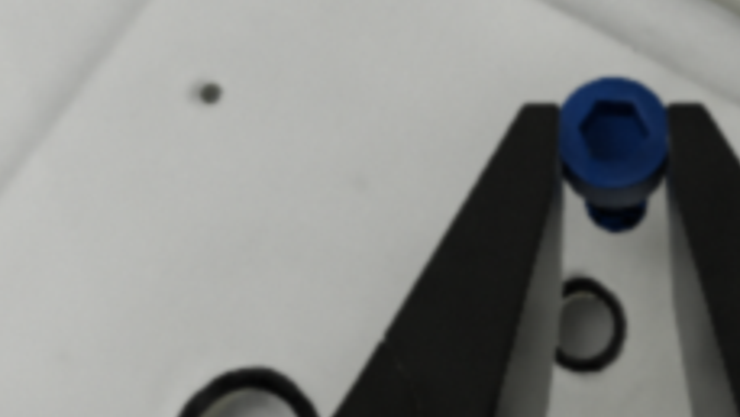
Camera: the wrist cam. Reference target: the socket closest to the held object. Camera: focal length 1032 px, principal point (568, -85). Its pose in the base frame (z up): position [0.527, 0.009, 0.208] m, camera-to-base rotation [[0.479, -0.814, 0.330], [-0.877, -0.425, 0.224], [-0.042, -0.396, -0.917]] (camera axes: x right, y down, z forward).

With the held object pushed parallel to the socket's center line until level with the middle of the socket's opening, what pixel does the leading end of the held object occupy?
(616, 221)
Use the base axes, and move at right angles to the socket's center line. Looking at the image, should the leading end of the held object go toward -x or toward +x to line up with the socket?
-x
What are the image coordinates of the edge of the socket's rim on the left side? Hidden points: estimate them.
(551, 325)
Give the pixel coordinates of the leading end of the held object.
(616, 202)
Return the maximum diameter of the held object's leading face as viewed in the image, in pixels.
63 px
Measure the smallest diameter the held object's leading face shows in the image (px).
61 px
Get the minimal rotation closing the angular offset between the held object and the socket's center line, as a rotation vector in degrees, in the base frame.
[4, -7, 0]
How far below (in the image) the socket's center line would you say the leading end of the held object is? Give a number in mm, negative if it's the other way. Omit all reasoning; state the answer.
-14.2
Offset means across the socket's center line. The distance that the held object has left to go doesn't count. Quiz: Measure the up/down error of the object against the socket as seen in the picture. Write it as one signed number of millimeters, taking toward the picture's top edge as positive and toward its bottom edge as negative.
+14.2 mm
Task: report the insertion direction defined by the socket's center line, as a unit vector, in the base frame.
[0.00, 0.00, -1.00]
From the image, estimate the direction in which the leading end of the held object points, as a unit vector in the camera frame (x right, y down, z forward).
[0.05, 0.52, 0.85]
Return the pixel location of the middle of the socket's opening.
(582, 325)
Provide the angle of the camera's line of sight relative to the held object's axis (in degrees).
16°
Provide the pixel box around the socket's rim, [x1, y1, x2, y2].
[551, 292, 613, 358]
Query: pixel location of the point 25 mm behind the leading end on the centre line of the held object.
(613, 139)
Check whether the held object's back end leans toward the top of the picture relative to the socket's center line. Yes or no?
Yes
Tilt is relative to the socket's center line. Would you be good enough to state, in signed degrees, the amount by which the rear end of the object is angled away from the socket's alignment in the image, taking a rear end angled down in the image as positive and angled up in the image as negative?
-8°
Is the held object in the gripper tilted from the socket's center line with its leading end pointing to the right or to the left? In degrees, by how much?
Right, 1°
